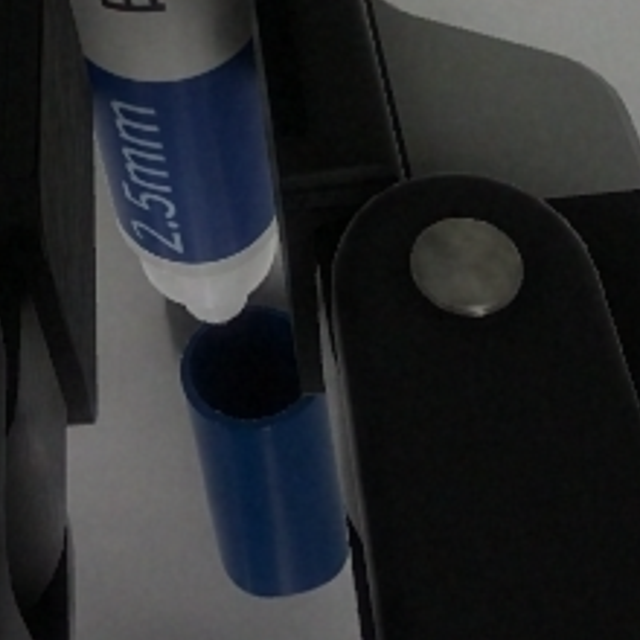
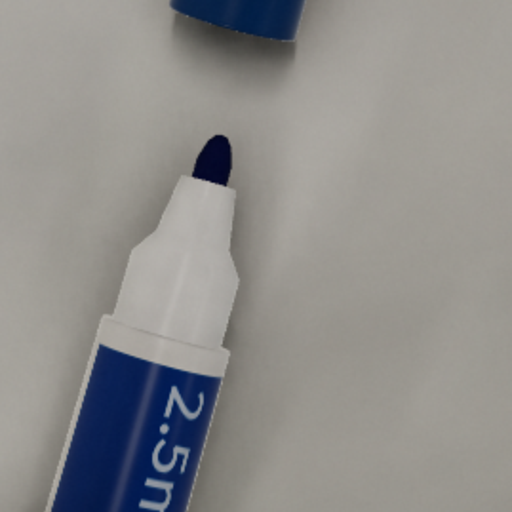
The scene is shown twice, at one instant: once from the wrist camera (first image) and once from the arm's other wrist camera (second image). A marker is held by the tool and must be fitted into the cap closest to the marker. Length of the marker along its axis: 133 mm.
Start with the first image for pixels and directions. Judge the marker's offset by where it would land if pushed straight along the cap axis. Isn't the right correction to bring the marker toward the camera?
No

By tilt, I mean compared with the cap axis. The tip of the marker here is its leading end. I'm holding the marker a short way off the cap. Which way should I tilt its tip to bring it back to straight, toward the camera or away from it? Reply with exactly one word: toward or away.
toward

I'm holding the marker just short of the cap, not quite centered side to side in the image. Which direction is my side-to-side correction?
Rightward.

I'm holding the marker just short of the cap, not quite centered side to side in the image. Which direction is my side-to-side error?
Leftward.
